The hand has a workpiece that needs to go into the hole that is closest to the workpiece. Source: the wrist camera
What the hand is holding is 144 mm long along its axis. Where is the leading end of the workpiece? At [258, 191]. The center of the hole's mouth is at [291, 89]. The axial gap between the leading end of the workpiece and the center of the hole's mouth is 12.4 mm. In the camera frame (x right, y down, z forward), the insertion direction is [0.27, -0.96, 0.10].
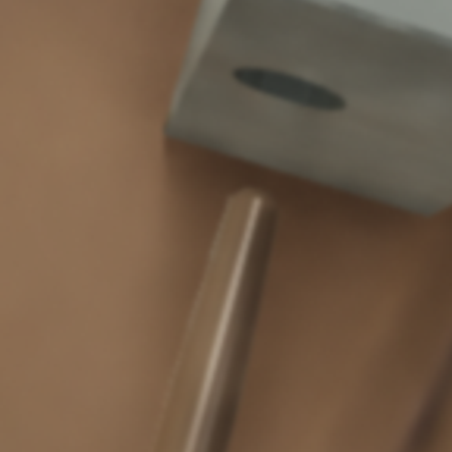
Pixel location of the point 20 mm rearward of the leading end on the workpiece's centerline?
[209, 376]
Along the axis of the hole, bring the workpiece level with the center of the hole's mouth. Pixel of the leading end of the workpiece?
[290, 80]
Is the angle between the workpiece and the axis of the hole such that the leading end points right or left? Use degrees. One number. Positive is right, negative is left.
-1
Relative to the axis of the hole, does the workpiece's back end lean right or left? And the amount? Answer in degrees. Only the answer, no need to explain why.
right, 1°
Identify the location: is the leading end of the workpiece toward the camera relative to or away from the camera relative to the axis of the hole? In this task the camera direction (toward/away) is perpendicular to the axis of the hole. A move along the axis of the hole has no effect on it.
toward
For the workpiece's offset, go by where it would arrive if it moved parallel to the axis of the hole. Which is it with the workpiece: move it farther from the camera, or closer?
Move it farther from the camera, 4.4 mm.
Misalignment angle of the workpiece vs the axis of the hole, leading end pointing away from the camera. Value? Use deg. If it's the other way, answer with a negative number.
0
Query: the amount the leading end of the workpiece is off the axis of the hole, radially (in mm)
4.4 mm
